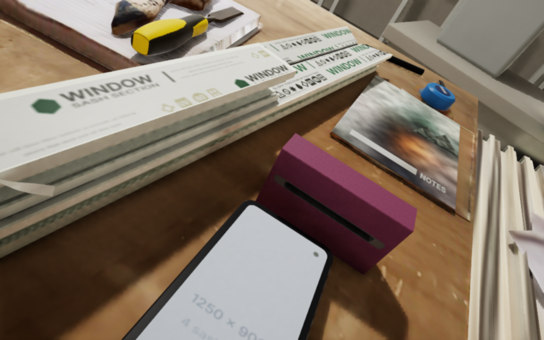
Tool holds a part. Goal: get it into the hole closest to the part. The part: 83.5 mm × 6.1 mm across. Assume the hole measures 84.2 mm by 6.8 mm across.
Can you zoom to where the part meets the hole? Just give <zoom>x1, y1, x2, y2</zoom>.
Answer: <zoom>190, 60, 470, 340</zoom>
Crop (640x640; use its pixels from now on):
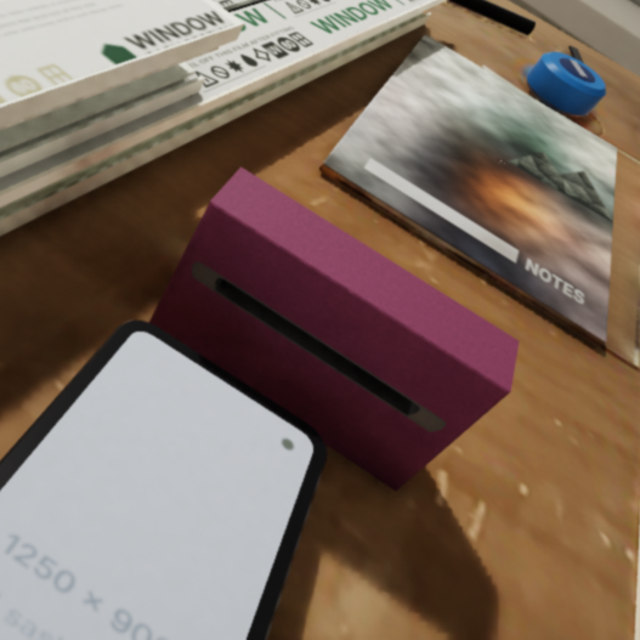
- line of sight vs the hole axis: 43 degrees
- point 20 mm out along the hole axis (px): (295, 382)
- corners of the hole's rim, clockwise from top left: (218, 275), (421, 407), (411, 418), (211, 287)
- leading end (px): (228, 378)
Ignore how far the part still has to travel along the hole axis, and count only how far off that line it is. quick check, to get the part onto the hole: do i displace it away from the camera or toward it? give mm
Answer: toward the camera, 14.7 mm
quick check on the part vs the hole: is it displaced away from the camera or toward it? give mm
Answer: away from the camera, 14.7 mm
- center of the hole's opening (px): (314, 346)
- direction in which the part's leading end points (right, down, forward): [0.37, -0.43, 0.82]
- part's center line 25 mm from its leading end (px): (203, 421)
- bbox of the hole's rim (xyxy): [211, 275, 421, 418]
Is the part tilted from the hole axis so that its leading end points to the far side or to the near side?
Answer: far side
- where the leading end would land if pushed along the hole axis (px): (250, 342)
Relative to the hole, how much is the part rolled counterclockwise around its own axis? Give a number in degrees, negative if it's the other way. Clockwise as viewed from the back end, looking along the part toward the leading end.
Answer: 0
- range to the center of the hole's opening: 27.0 cm
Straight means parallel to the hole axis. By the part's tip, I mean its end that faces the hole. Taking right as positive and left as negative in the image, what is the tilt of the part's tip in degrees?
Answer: -2°
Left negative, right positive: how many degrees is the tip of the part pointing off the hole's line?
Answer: -2°
